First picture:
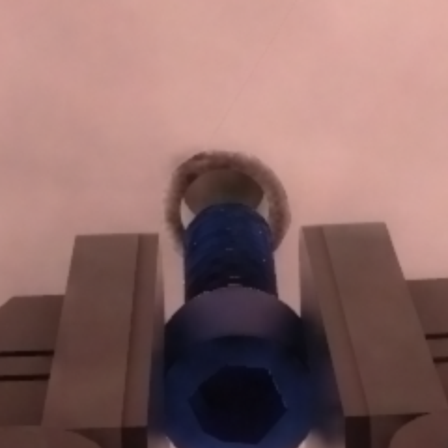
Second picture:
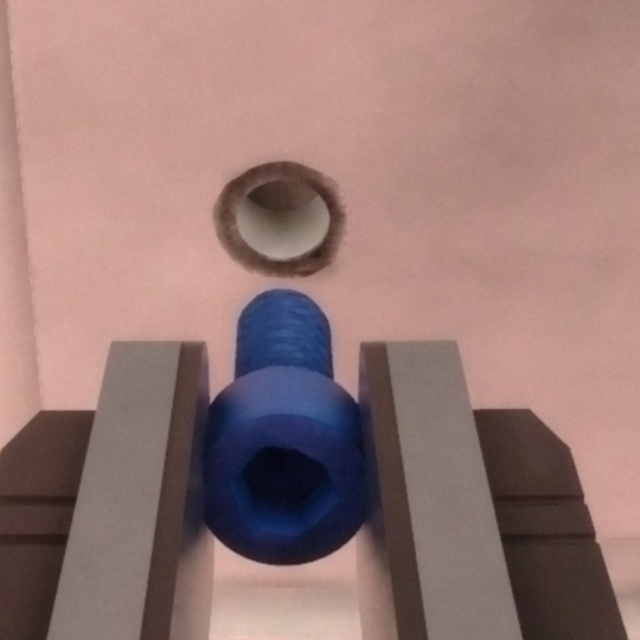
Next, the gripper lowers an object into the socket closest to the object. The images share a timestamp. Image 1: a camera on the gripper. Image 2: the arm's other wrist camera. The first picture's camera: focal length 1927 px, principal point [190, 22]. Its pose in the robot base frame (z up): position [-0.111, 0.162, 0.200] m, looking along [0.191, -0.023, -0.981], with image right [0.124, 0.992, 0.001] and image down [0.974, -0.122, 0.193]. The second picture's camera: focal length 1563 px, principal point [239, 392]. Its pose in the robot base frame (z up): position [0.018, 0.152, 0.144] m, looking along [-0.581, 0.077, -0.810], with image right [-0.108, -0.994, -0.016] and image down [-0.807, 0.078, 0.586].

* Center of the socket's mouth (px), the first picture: [224, 211]
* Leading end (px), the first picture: [227, 240]
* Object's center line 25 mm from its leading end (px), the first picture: [236, 385]
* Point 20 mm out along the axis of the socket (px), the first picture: [228, 276]
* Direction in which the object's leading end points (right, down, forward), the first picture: [-0.01, -0.35, 0.93]
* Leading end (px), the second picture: [283, 331]
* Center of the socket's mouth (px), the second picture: [282, 221]
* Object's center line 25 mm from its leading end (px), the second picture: [284, 472]
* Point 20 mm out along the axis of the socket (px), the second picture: [284, 340]
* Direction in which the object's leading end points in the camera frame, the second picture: [0.02, -0.44, 0.90]
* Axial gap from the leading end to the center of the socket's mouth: 16 mm
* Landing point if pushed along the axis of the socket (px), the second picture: [282, 240]
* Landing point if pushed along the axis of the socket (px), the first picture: [224, 192]
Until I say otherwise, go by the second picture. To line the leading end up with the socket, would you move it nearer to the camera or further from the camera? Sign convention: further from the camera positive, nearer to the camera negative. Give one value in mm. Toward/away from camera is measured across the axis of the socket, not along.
-2
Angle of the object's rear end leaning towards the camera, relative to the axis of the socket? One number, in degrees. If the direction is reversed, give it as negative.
9.7
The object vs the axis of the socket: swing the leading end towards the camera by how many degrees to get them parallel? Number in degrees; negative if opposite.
9.7
